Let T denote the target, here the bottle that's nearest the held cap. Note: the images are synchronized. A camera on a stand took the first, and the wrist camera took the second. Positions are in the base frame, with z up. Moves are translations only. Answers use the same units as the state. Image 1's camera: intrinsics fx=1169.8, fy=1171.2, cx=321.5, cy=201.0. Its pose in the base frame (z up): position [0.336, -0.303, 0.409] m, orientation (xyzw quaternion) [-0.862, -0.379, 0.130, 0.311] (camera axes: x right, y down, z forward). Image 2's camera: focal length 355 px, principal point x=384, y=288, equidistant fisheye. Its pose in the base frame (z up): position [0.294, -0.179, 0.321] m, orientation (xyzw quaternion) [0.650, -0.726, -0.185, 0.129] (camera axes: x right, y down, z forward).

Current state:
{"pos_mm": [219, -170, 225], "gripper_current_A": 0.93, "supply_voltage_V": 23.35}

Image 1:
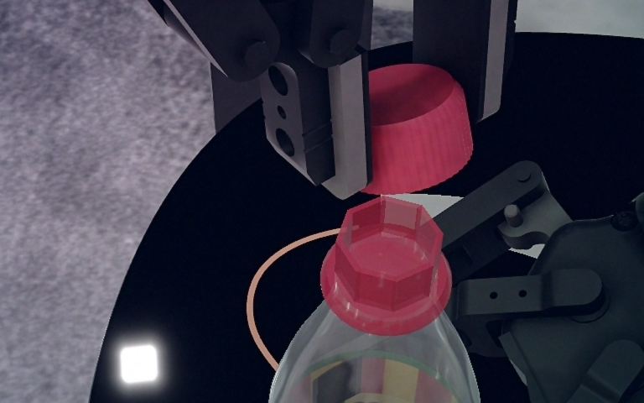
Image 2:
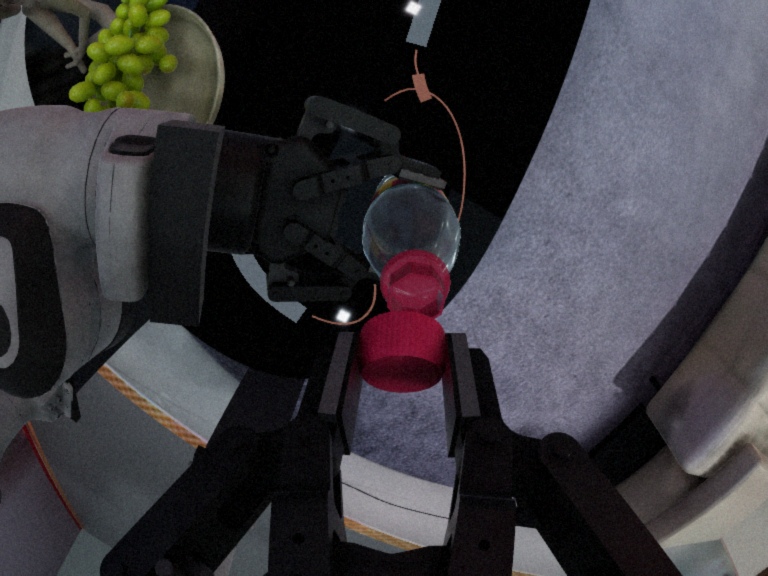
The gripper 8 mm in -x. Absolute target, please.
[211, -170, 225]

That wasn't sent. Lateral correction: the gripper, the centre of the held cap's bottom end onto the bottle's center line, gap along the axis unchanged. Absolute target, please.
[222, -176, 225]
